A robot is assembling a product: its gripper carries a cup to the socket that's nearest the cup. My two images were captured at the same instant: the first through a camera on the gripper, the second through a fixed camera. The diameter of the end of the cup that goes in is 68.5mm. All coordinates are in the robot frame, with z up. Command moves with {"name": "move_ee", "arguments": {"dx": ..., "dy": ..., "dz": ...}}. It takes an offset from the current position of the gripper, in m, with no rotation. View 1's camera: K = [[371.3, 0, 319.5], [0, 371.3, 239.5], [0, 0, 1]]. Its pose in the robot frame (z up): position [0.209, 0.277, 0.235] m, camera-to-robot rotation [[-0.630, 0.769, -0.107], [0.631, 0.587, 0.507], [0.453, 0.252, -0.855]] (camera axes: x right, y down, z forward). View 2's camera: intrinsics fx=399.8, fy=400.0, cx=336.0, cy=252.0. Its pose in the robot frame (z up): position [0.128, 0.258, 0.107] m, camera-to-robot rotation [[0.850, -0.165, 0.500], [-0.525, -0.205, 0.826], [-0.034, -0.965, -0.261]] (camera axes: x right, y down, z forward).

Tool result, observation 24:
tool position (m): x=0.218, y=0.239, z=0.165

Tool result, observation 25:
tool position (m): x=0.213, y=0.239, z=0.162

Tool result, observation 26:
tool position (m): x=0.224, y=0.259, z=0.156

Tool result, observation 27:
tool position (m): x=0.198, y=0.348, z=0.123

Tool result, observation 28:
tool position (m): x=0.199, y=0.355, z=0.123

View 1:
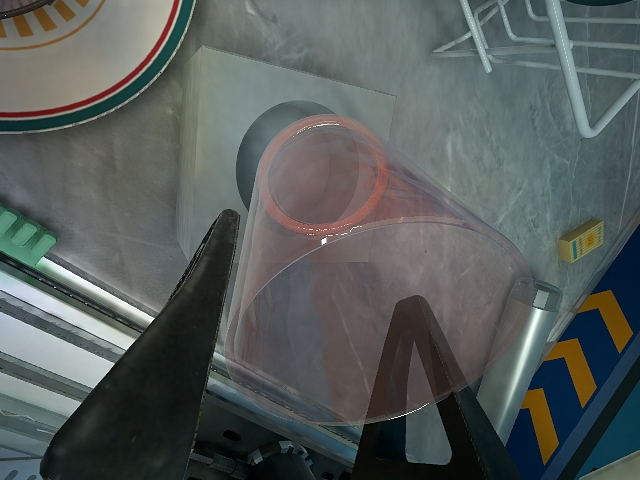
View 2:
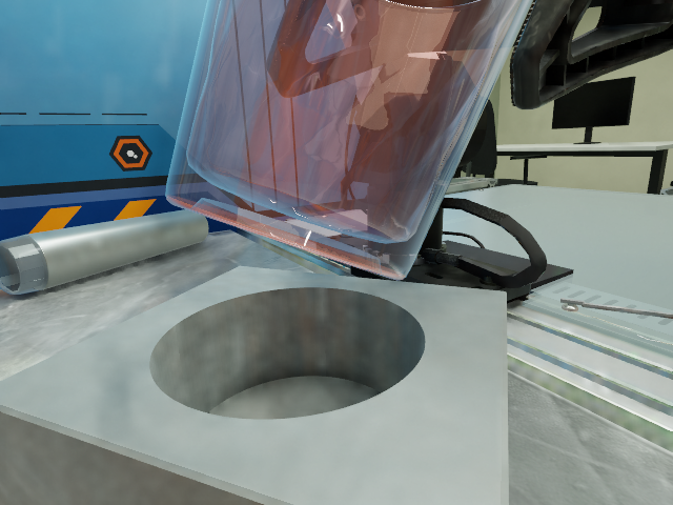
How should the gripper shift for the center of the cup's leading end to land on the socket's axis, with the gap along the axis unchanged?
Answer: {"name": "move_ee", "arguments": {"dx": -0.001, "dy": -0.001, "dz": 0.000}}
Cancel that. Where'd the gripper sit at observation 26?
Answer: x=0.224, y=0.259, z=0.156
